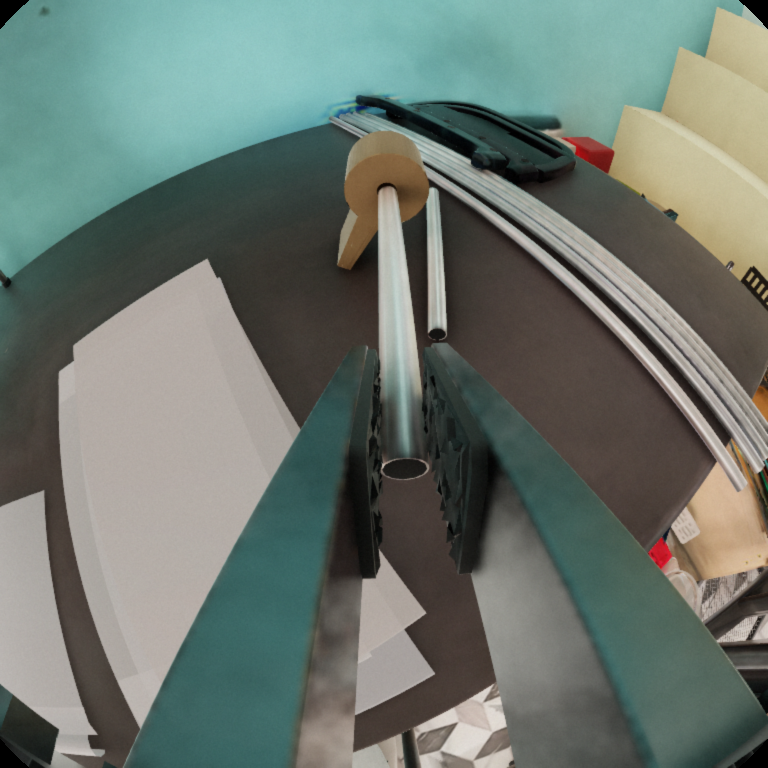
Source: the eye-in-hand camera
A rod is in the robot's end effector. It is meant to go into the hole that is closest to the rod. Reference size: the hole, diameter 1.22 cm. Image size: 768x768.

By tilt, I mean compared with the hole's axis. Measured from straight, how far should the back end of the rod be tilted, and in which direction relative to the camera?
9°, away from the camera

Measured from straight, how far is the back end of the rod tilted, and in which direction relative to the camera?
9°, toward the camera
